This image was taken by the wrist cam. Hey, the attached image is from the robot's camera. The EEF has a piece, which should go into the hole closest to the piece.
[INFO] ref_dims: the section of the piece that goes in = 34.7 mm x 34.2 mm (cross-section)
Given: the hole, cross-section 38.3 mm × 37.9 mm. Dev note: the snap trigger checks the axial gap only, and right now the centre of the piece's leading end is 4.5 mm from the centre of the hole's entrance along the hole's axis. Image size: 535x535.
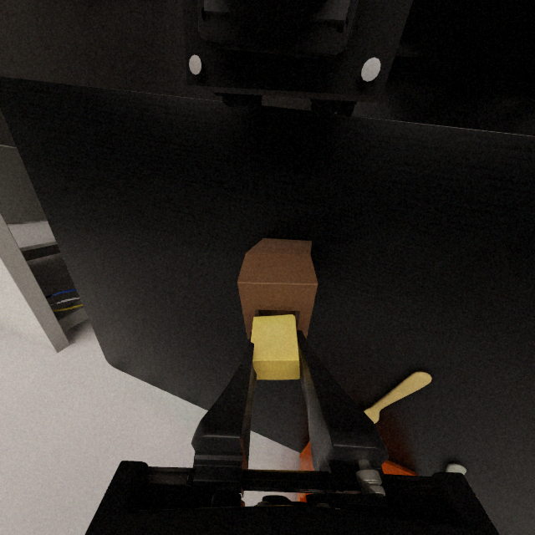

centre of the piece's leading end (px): [276, 326]
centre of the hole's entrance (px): [276, 323]
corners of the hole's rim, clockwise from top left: [254, 309], [300, 310], [296, 335], [257, 334]
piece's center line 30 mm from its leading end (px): [276, 363]
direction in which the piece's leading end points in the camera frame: [0.03, -0.62, 0.79]
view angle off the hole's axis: 56 deg
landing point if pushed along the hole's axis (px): [276, 322]
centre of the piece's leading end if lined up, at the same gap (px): [276, 328]

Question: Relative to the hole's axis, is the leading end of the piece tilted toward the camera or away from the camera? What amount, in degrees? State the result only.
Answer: toward, 1 deg

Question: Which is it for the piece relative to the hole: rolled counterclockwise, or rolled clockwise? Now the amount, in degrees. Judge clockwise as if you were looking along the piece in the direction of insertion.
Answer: counterclockwise, 7 deg

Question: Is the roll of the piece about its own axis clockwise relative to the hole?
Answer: no
